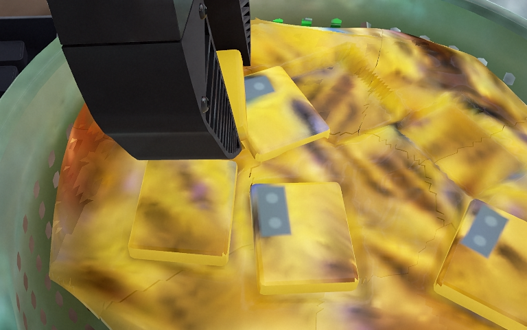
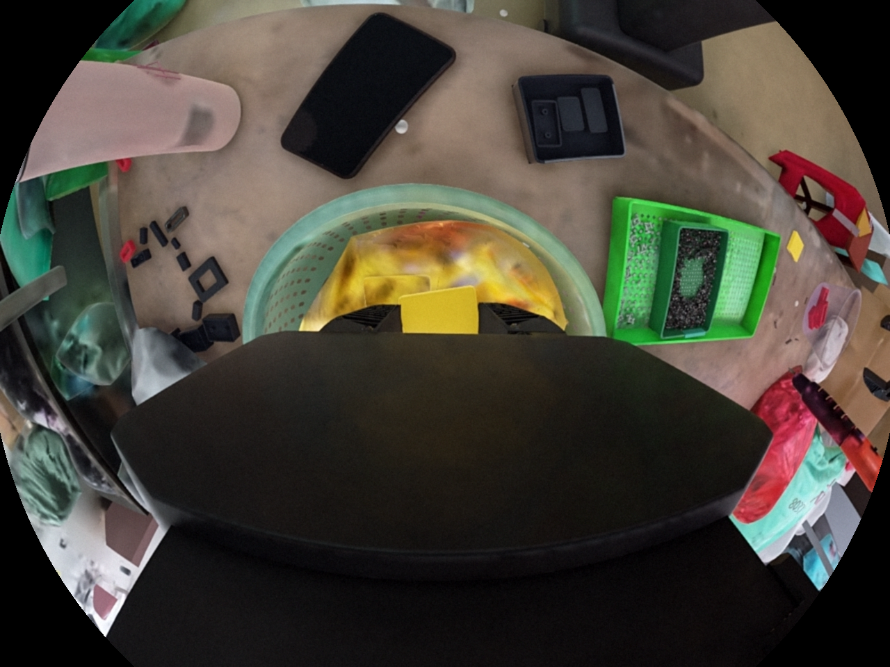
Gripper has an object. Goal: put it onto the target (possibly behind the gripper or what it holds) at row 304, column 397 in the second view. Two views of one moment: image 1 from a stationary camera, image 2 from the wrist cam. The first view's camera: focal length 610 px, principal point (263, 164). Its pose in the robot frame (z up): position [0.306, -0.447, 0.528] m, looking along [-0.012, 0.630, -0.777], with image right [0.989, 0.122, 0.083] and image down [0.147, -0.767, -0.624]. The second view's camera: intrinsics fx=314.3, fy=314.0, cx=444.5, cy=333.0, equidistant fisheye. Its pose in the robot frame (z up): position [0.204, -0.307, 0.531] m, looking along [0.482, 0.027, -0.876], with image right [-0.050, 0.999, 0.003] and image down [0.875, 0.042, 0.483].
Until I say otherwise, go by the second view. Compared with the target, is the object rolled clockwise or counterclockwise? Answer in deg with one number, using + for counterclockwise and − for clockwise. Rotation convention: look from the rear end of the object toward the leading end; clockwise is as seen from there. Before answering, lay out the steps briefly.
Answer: Across its leading end, its midline runs from (404, 324) to (477, 314)
Matched to the target, that would run from (403, 320) to (477, 318)
So it's rolled about 7° counterclockwise
Final answer: 7

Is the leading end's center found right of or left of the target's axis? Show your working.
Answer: Leading end at (440, 319), target at (397, 304)
Gap along the axis ≈ 19.1 mm
Pushed straight on, it lands at (441, 305)
Its miss has a component of 43.2 px right
Scale that way ≈ 1.68 px/mm
Offset = 43.2 / 1.68 = 25.7 mm
Final answer: Right

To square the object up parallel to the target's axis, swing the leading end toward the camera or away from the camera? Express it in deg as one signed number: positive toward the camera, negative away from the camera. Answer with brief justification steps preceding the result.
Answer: Leading end at (440, 319)
10 mm back along its center line: (440, 323)
If it were straight, that would be at (440, 328)
The difference has a component of 4.4 px toward the camera
At about 1.75 px/mm, that's 4.4 / 1.75 = 2.5 mm
Its rear end leans asin(2.5 / 10) = 14° that way, so its leading end points away from the camera
Final answer: 14

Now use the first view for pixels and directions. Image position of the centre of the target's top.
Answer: (186, 201)

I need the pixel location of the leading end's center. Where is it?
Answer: (199, 106)

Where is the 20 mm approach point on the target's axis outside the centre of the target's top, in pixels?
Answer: (185, 163)

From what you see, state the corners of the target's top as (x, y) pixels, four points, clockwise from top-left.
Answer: (148, 151), (238, 159), (228, 257), (126, 248)

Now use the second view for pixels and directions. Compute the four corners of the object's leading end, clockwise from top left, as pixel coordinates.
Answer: (399, 296), (473, 284), (481, 342), (409, 352)

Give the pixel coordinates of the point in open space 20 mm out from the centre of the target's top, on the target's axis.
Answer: (392, 318)

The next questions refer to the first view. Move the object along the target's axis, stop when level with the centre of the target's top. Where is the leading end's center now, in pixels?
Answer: (199, 143)
